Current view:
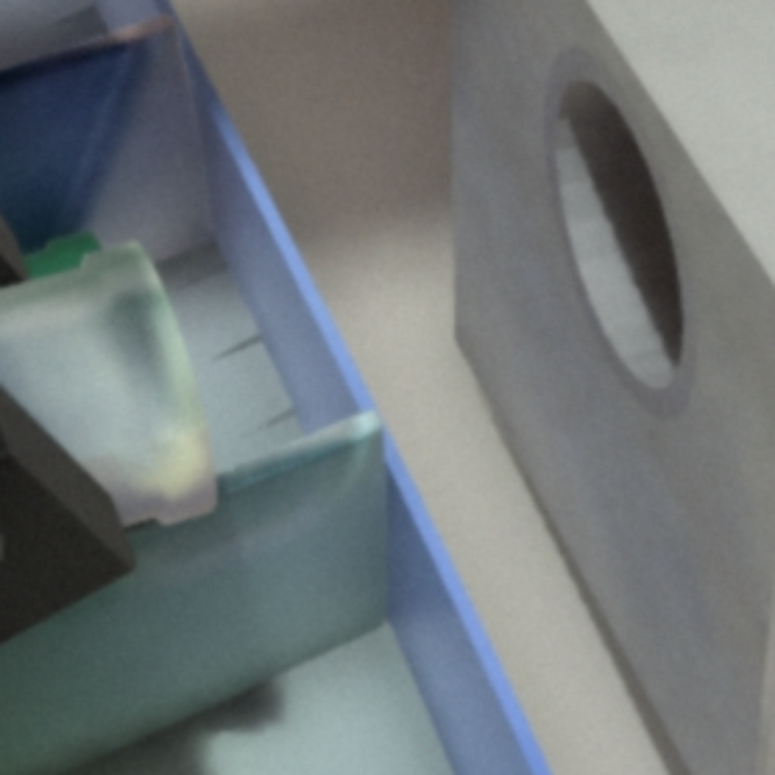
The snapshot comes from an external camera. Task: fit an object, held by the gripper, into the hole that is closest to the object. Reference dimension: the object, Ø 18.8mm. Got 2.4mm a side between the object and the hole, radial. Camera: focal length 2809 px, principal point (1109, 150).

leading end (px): (171, 376)
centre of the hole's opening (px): (617, 234)
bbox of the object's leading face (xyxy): [127, 240, 216, 511]
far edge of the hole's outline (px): (572, 247)
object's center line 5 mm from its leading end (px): (95, 398)
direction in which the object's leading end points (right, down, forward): [0.85, -0.25, 0.45]
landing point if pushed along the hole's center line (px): (636, 247)
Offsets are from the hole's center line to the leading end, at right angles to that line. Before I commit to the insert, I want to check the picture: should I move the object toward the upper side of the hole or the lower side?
Move it toward the upper side in the picture.
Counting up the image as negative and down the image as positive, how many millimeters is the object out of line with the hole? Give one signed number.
+1 mm
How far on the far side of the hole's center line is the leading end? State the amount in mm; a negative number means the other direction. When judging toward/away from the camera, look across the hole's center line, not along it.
-4
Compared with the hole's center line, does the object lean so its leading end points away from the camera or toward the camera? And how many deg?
0°
